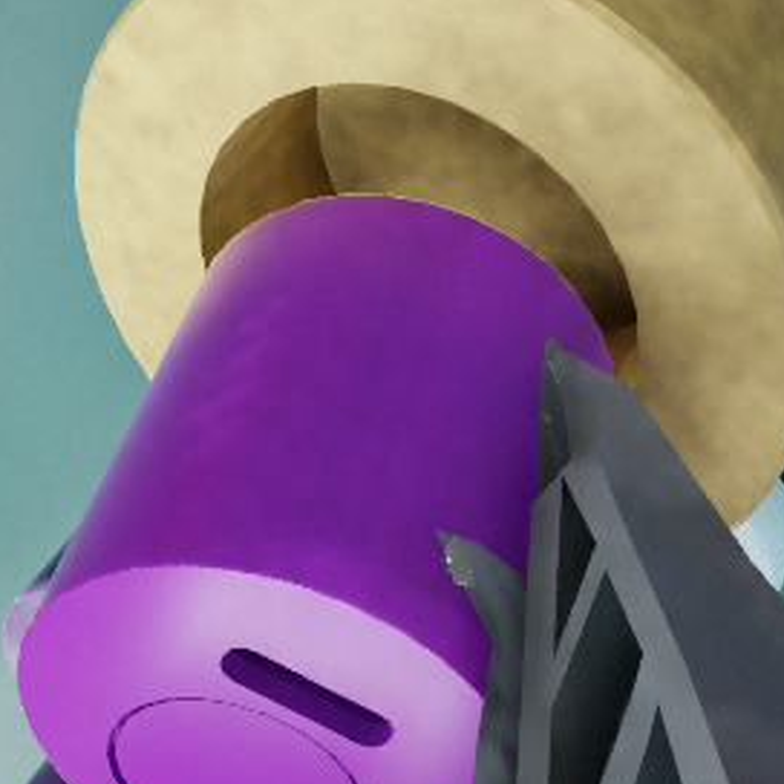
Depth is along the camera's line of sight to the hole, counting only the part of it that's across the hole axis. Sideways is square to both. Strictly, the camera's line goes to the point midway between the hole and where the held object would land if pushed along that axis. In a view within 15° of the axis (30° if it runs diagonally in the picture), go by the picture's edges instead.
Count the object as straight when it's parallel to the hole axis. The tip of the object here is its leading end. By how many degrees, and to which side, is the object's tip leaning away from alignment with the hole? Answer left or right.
11 degrees, left

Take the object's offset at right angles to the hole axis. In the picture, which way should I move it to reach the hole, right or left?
left

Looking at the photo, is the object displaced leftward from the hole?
No
